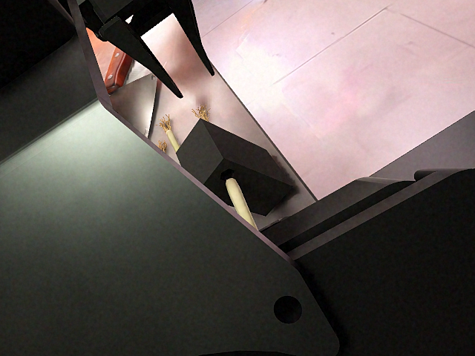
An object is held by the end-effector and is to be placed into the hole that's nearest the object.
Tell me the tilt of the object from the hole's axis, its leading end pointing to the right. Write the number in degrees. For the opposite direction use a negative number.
+4
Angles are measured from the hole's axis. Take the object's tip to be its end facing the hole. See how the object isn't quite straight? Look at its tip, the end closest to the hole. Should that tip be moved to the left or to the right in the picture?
Left
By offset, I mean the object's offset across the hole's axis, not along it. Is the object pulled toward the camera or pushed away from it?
pushed
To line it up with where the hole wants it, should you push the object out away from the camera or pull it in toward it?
Pull in
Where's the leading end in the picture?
(229, 180)
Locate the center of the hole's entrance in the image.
(227, 175)
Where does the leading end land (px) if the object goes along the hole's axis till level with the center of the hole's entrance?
(228, 177)
